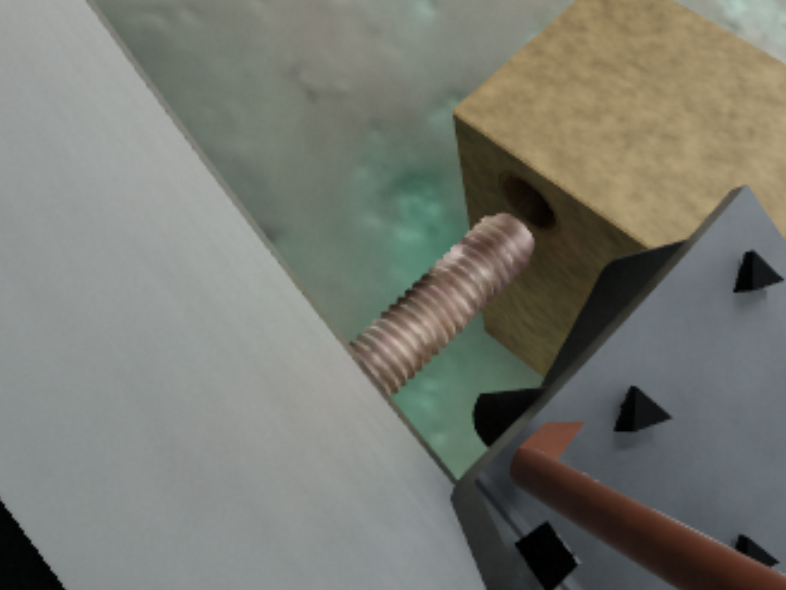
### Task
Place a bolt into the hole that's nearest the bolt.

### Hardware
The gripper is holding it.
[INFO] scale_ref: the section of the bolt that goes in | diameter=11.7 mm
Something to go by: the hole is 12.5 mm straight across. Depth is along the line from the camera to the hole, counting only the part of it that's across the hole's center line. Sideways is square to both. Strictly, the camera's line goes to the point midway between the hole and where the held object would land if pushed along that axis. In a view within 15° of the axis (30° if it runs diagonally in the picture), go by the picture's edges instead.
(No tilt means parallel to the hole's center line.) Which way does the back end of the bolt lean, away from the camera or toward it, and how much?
Toward the camera, 3 degrees.
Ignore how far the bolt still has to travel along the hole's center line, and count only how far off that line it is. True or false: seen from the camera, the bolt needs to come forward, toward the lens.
True
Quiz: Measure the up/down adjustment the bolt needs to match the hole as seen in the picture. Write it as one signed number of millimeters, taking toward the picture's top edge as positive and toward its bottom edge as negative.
+2.0 mm
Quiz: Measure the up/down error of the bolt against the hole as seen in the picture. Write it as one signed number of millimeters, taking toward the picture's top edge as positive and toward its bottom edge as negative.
-2.0 mm
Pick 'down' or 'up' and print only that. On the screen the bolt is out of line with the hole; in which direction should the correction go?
up
